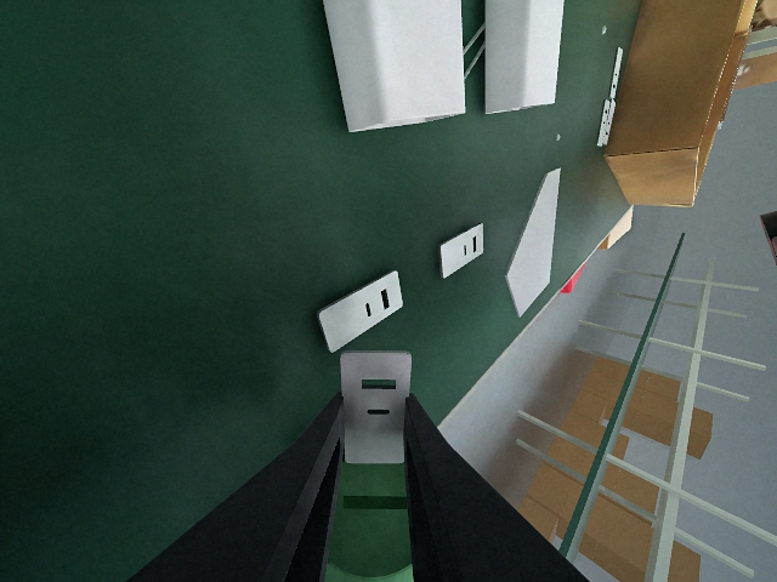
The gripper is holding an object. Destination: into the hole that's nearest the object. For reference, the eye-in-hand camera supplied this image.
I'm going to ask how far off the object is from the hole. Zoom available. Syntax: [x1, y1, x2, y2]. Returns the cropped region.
[230, 260, 520, 550]
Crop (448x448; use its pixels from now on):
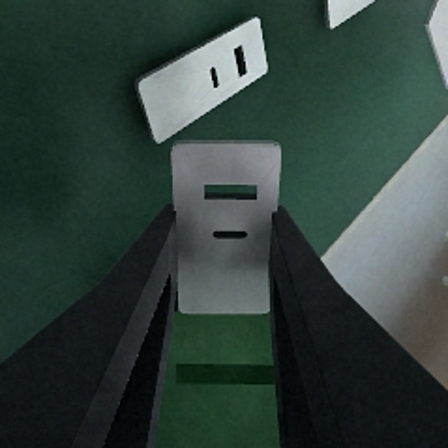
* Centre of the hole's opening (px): [224, 373]
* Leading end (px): [224, 310]
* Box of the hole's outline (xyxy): [172, 363, 274, 384]
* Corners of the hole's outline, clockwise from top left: [175, 363], [273, 365], [274, 384], [172, 383]
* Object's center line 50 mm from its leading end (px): [226, 146]
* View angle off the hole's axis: 37 degrees
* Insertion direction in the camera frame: [-0.01, 0.96, 0.29]
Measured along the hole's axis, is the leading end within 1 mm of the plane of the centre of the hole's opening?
No
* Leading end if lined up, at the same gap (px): [223, 319]
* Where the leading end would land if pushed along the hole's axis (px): [225, 364]
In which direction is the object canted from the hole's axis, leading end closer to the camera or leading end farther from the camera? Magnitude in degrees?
Farther, 7 degrees
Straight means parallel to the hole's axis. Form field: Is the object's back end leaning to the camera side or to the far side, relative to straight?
The back end leans 7° to the camera side.
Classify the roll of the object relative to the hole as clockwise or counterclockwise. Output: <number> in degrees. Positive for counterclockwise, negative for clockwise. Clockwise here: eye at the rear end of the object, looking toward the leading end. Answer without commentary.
2
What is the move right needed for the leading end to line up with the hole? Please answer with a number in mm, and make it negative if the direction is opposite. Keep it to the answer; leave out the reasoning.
0
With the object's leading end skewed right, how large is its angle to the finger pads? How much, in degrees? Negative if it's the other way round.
0
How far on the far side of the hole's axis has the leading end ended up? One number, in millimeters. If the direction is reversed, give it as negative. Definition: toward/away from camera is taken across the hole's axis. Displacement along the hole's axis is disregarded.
3
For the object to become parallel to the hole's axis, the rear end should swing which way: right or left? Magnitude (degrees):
Left, 1 degree
